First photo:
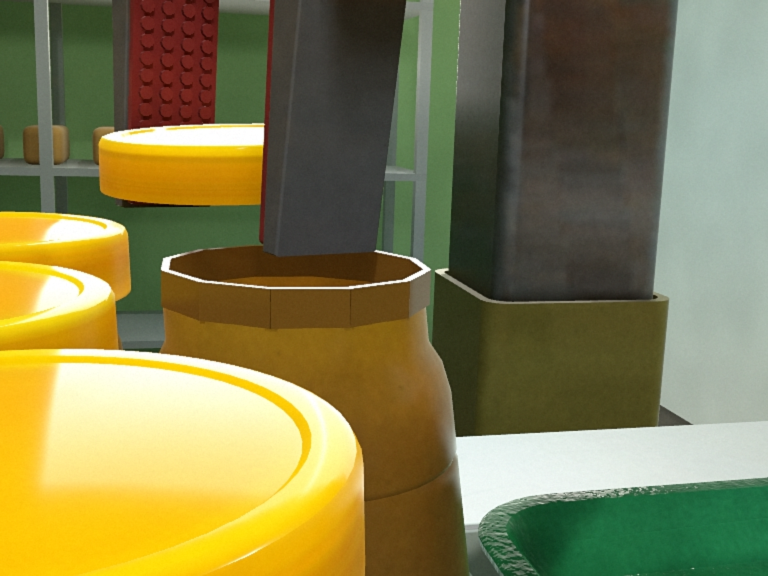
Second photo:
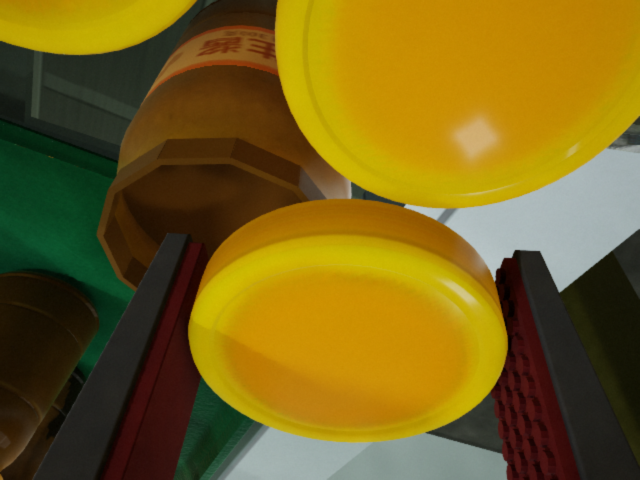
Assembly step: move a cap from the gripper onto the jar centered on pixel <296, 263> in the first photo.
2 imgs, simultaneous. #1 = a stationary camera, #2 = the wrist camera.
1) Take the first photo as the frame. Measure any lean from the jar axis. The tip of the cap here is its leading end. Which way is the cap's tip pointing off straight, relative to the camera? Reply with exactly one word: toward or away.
away

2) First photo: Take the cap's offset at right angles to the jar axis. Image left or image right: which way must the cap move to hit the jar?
Image right

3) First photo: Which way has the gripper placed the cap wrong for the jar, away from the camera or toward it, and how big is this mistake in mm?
Away from the camera, 25.4 mm.

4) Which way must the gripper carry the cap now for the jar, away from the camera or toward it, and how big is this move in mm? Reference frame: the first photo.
Toward the camera, 25.4 mm.

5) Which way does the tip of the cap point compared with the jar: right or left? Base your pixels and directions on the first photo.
Right

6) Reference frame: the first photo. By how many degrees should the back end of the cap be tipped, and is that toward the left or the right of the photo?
2°, toward the right.
